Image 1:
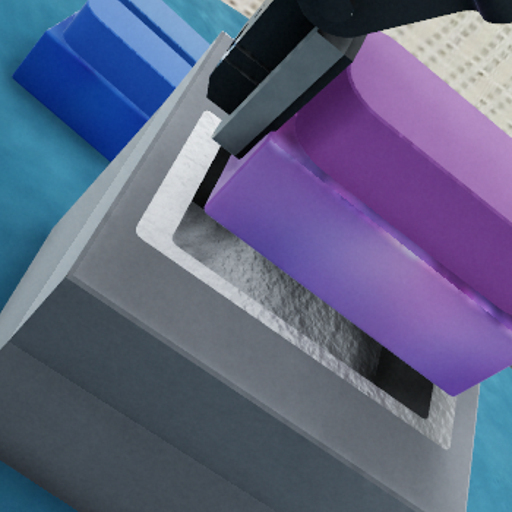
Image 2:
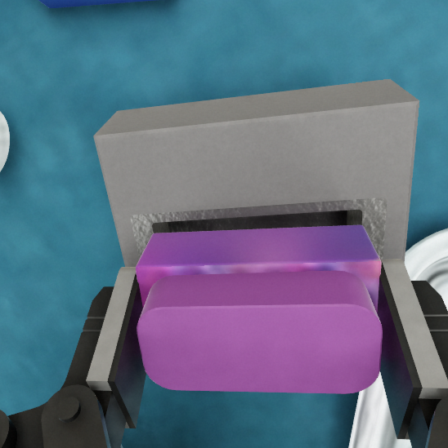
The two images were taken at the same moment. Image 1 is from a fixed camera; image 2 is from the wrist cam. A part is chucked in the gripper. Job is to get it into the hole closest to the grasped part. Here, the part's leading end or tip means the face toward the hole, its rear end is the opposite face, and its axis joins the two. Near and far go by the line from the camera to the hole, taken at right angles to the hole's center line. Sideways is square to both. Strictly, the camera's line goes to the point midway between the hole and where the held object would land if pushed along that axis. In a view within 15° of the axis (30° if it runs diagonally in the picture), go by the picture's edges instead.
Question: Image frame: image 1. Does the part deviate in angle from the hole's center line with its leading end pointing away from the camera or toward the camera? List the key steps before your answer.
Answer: Leading end at (345, 258)
30 mm back along its center line: (456, 172)
If it were straight, that would be at (454, 180)
The difference has a component of 6.6 px away from the camera
At about 2.94 px/mm, that's 6.6 / 2.94 = 2.2 mm
Its rear end leans asin(2.2 / 30) = 4° that way, so its leading end points toward the camera
So: toward
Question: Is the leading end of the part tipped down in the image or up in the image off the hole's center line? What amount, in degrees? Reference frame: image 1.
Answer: down, 2°
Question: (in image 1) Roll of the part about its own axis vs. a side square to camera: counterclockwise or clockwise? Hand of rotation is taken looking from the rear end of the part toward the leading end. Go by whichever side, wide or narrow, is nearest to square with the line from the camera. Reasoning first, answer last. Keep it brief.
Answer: Across its leading end, its midline runs from (224, 164) to (457, 345)
Square to the camera, that would run from (251, 139) to (443, 383)
So it's rolled about 23° counterclockwise
So: counterclockwise
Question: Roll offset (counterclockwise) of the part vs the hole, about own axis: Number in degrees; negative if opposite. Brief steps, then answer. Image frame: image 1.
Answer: Across its leading end, its midline runs from (224, 164) to (457, 345)
Matched to the hole, that would run from (223, 166) to (457, 342)
So it's rolled about 1° clockwise
So: -1
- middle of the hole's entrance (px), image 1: (323, 276)
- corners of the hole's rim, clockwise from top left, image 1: (225, 136), (446, 304), (427, 423), (169, 240)
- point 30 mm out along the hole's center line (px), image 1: (425, 203)
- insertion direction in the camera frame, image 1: [-0.55, 0.48, 0.69]
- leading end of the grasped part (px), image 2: (255, 272)
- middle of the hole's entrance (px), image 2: (255, 260)
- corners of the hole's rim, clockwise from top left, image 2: (151, 222), (362, 208), (358, 297), (167, 303)
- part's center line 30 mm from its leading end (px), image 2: (257, 335)
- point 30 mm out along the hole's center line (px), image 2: (257, 324)
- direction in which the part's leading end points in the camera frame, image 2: [0.15, -0.39, 0.91]
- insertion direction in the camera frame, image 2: [0.14, -0.47, 0.87]
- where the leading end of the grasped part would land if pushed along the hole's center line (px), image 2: (255, 259)
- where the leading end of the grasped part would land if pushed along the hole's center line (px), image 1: (323, 274)
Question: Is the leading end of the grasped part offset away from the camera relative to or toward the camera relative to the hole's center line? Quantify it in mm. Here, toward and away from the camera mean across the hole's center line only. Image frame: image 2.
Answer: toward, 0.4 mm
